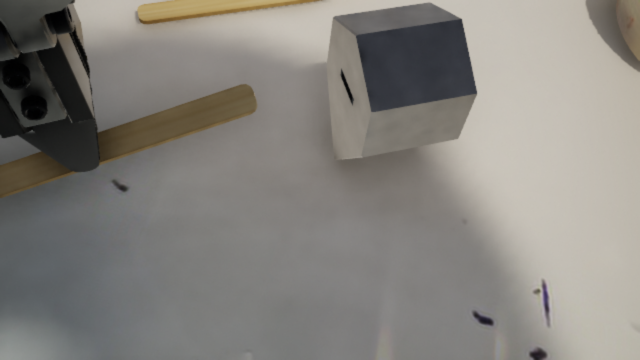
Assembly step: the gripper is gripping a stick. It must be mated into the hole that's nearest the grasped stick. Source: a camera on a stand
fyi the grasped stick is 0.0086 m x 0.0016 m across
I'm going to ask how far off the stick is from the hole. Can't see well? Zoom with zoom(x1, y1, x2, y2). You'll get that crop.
zoom(120, 0, 390, 270)
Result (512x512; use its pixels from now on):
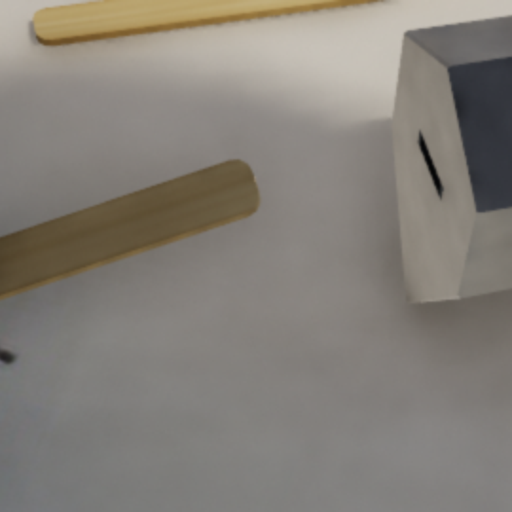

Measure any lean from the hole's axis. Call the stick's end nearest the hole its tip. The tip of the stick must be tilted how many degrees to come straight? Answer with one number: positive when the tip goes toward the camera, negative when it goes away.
-11.2°

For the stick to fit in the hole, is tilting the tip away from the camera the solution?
Yes

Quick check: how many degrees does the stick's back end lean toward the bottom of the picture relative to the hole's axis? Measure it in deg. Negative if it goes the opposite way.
8.9

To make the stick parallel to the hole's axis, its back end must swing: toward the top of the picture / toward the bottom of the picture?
Up

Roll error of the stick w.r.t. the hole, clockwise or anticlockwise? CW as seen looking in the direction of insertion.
Clockwise

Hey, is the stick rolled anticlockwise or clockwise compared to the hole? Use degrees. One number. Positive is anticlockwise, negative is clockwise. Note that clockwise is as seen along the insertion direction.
-14.0

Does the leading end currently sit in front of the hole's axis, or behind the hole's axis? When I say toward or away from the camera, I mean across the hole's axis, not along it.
Behind

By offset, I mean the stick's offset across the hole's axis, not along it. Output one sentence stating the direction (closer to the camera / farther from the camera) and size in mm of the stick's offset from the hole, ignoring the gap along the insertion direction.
The stick is 4 mm farther from the camera.

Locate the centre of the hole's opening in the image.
(430, 164)

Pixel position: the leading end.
(256, 182)

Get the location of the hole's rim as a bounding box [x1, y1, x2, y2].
[420, 135, 440, 194]

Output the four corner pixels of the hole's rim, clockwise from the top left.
(421, 135), (440, 183), (438, 194), (420, 146)

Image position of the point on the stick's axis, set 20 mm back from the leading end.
(124, 226)

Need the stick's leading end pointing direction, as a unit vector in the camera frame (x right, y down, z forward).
[0.95, -0.32, 0.01]

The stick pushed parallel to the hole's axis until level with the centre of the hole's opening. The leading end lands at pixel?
(421, 154)

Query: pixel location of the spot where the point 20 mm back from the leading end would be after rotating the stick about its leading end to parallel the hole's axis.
(117, 205)
